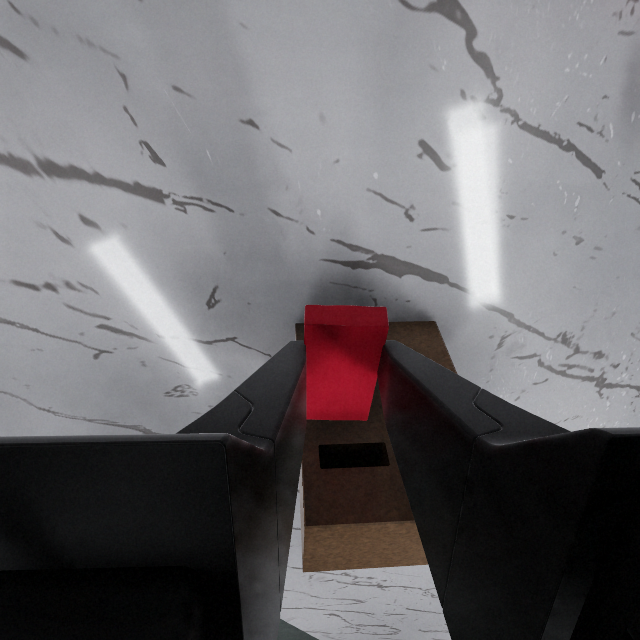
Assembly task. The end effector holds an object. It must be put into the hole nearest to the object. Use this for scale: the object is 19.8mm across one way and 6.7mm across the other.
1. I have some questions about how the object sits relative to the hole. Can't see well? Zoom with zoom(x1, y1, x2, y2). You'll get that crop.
zoom(160, 230, 480, 550)
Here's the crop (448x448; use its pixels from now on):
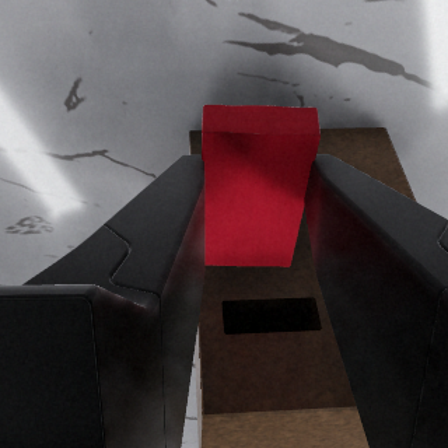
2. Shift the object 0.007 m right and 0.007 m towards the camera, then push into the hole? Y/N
No. Tilt the object's rear end 7° away from the camera, pivoting on its leading end. Turn it 4° counterclockwise, as seen from its rear end. Then make that move, and guide it straight in.
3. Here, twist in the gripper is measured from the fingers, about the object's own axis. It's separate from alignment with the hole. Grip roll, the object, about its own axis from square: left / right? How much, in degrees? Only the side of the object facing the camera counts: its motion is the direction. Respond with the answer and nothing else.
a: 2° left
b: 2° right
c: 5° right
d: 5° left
a
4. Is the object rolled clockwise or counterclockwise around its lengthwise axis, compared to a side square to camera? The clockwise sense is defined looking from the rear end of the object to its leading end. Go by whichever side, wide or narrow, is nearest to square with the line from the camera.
counterclockwise
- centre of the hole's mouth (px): [271, 315]
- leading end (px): [244, 253]
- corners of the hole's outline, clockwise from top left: [221, 300], [315, 297], [322, 330], [224, 334]
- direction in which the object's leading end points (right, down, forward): [-0.04, 0.67, 0.74]
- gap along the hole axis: 0.011 m
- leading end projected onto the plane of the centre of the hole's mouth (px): [241, 284]
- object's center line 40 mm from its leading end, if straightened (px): [259, 112]
